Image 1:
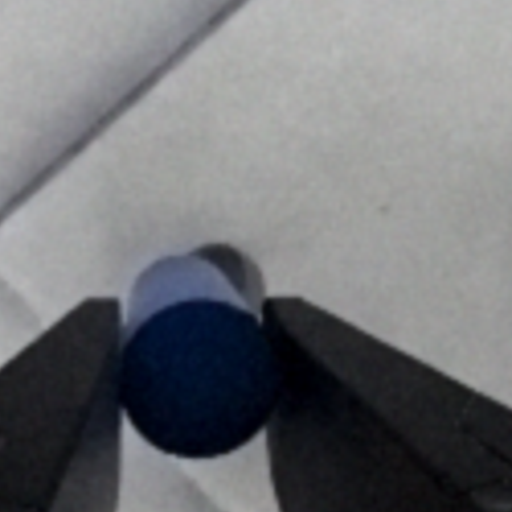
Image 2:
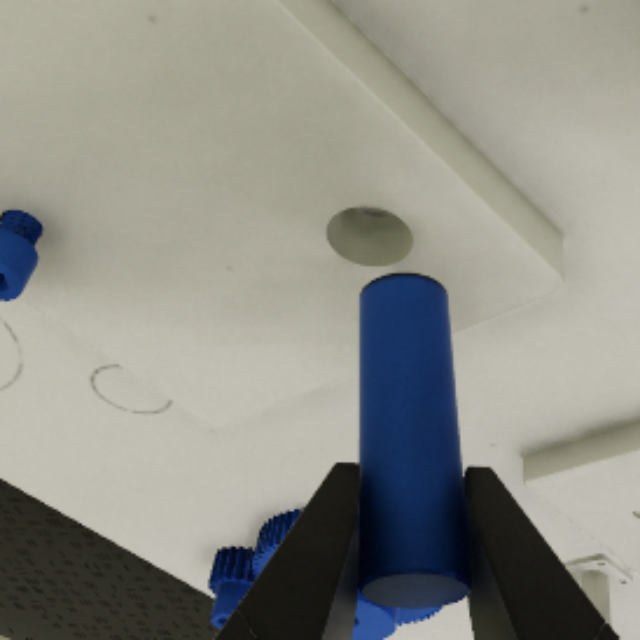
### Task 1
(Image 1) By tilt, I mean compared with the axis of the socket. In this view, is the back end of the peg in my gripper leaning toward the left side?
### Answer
Yes
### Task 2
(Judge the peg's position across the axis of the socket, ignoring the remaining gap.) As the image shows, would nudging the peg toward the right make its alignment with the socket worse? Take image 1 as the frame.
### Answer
No
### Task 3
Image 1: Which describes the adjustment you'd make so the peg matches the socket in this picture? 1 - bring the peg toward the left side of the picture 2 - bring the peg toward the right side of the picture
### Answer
2
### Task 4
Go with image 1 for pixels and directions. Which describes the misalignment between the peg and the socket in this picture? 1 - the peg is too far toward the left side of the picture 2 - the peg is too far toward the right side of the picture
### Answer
1
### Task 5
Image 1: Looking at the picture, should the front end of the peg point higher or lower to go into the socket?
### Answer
higher
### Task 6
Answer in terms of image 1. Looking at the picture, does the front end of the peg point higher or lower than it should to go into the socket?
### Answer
lower
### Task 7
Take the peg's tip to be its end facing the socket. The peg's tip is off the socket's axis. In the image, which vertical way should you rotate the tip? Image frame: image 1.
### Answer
Up
